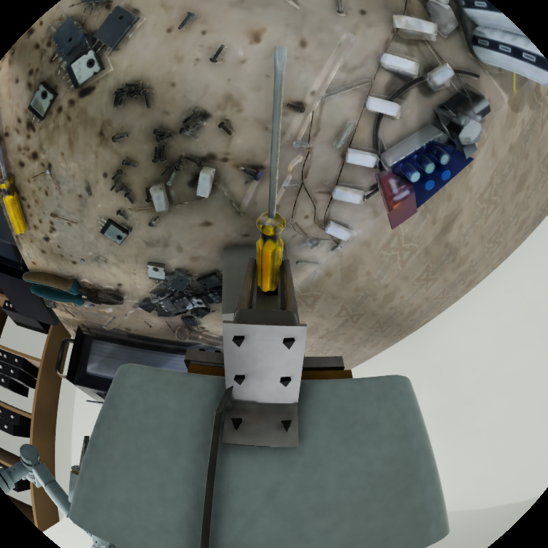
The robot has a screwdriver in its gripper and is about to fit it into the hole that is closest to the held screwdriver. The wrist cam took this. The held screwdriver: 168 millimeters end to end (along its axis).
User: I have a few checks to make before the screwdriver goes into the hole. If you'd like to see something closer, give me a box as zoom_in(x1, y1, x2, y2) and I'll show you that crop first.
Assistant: zoom_in(210, 200, 330, 320)
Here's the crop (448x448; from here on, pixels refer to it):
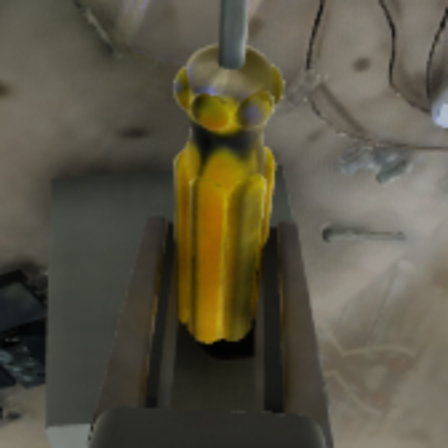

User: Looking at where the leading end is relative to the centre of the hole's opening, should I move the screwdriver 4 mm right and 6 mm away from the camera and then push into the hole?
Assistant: Yes. It's already straight, so go ahead.
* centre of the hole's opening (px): (233, 321)
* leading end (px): (216, 317)
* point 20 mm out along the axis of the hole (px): (236, 267)
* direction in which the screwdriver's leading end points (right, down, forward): [-0.05, 0.63, 0.77]
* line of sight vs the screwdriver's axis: 37°
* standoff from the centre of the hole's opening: 9 mm
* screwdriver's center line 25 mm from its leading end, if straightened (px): (218, 244)
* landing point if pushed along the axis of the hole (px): (216, 340)
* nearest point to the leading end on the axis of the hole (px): (234, 297)
